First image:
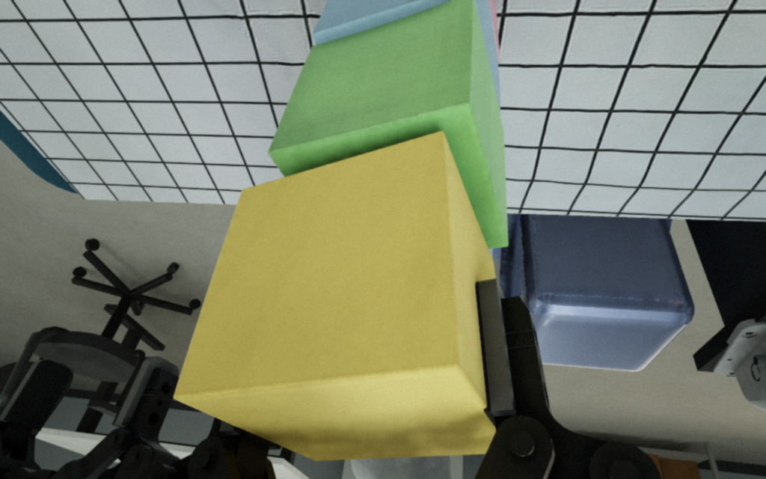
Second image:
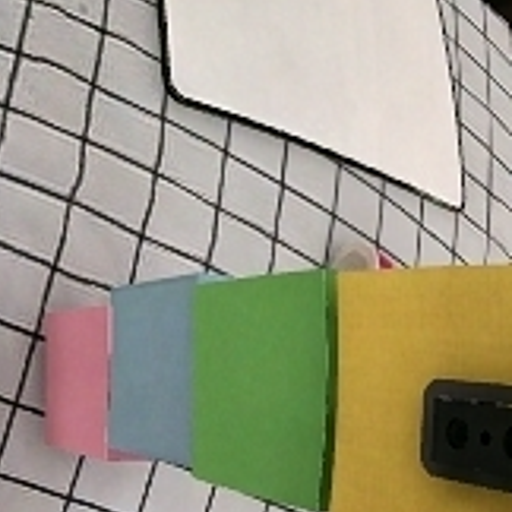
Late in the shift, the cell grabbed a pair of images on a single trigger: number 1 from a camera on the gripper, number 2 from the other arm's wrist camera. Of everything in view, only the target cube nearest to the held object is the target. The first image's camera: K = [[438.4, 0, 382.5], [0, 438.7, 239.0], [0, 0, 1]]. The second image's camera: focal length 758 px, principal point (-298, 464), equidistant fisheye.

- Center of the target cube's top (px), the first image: (395, 204)
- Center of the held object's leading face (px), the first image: (378, 228)
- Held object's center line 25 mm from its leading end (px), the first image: (374, 285)
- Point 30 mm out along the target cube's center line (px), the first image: (385, 272)
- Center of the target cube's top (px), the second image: (398, 394)
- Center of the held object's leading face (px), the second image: (402, 405)
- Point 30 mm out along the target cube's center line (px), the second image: (469, 401)
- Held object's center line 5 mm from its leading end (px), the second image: (414, 406)
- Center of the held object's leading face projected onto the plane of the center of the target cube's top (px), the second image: (384, 403)
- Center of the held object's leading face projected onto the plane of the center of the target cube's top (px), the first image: (380, 212)
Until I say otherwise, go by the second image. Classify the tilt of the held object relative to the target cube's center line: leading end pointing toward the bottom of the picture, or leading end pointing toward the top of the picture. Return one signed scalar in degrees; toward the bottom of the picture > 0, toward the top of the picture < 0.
-1
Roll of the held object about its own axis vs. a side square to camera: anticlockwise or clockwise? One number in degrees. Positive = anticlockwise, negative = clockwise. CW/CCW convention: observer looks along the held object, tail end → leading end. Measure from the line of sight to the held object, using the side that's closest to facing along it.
+4
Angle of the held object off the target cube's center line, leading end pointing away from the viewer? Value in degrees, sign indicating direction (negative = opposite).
-5
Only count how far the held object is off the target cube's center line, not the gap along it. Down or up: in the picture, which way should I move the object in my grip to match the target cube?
up
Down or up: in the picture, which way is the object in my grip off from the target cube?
down
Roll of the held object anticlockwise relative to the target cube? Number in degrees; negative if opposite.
+1
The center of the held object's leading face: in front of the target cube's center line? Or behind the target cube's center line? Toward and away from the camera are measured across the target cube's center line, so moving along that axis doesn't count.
In front
